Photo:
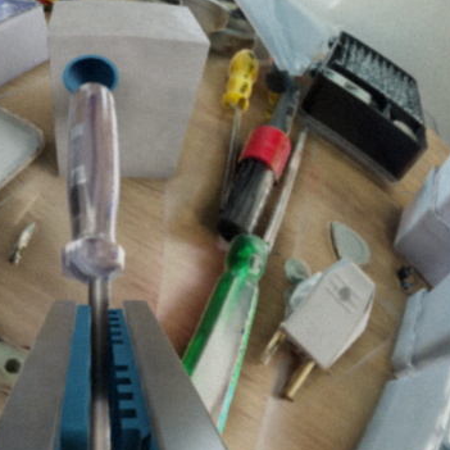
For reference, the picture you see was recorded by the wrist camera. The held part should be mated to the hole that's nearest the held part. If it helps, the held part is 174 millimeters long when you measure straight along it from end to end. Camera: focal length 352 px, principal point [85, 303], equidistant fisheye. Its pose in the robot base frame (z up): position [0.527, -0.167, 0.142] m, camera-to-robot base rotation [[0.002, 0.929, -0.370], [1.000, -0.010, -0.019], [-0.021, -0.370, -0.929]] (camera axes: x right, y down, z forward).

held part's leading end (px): [91, 95]
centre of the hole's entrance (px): [90, 77]
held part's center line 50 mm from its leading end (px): [93, 187]
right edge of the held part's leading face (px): [110, 95]
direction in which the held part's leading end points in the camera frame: [0.00, -0.93, 0.36]
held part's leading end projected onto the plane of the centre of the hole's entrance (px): [91, 86]
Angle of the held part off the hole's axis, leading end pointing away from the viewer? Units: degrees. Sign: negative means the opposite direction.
-0.3
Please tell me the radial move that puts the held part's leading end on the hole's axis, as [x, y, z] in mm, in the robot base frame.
[0.0, -0.3, 4.2]
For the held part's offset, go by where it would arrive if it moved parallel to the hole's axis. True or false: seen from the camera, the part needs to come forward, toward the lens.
True
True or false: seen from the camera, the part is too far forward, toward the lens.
False
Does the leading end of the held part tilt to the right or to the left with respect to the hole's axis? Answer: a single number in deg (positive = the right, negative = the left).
0.3
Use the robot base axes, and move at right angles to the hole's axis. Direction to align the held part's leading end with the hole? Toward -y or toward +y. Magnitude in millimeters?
-y, 0.3 mm
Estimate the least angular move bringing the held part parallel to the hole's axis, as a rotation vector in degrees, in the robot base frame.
[0, 0, 0]
